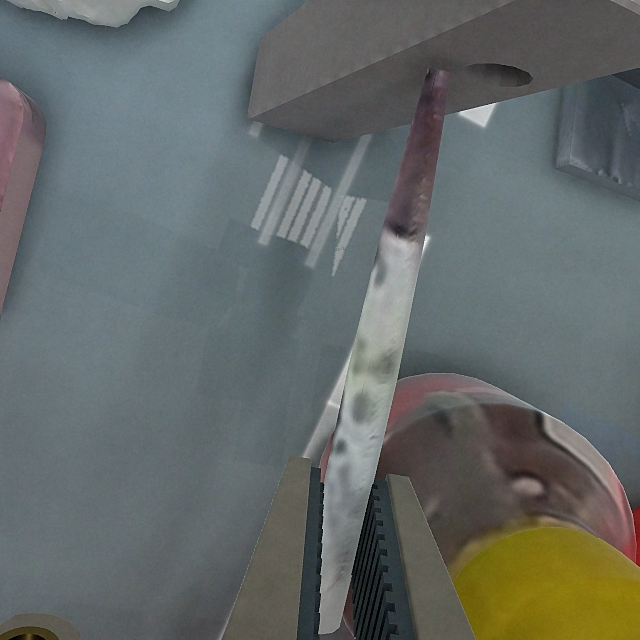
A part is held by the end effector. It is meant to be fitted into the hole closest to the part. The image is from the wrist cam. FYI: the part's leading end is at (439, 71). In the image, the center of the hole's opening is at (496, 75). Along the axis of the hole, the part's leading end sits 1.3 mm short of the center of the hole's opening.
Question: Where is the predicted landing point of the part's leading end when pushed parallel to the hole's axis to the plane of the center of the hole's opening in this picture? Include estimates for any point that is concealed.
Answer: (440, 62)
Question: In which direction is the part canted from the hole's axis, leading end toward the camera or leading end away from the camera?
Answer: Toward
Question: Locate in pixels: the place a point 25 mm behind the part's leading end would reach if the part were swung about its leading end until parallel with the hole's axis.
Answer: (409, 228)
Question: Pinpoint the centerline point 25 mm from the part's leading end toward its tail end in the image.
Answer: (404, 227)
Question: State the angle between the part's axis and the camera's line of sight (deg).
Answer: 80°
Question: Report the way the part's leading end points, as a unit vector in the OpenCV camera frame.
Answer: [0.19, -0.96, -0.22]
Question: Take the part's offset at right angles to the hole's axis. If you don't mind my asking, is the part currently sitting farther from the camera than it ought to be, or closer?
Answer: closer
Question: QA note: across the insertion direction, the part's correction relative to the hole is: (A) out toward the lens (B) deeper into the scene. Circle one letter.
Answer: B
